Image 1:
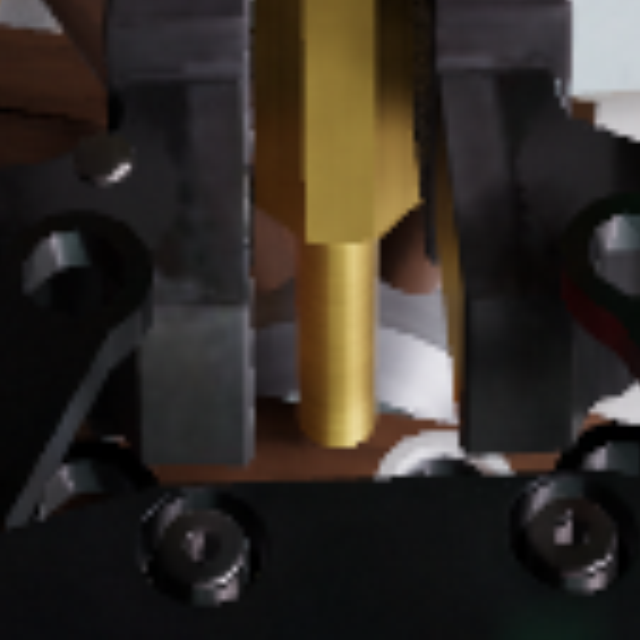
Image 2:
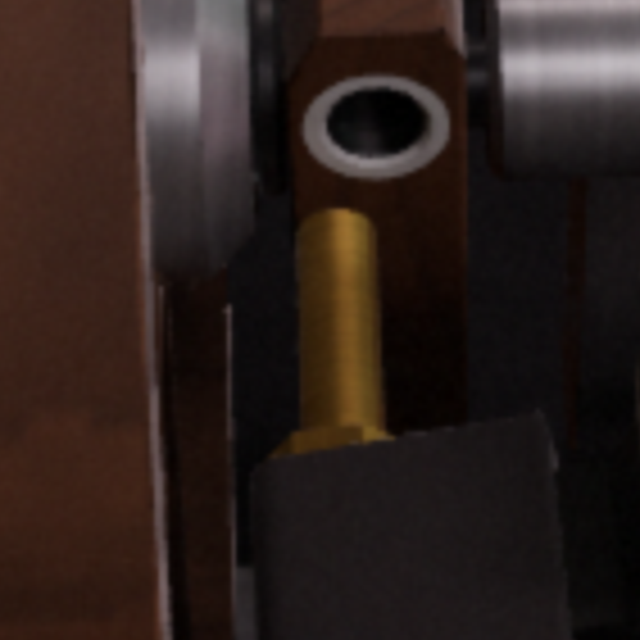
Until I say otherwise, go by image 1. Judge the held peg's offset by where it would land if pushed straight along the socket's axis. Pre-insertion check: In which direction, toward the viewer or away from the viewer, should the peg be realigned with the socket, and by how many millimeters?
Toward the viewer, 3.3 mm
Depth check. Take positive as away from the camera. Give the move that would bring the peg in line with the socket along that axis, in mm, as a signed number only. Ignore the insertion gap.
-3.3
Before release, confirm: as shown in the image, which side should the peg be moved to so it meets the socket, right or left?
Right
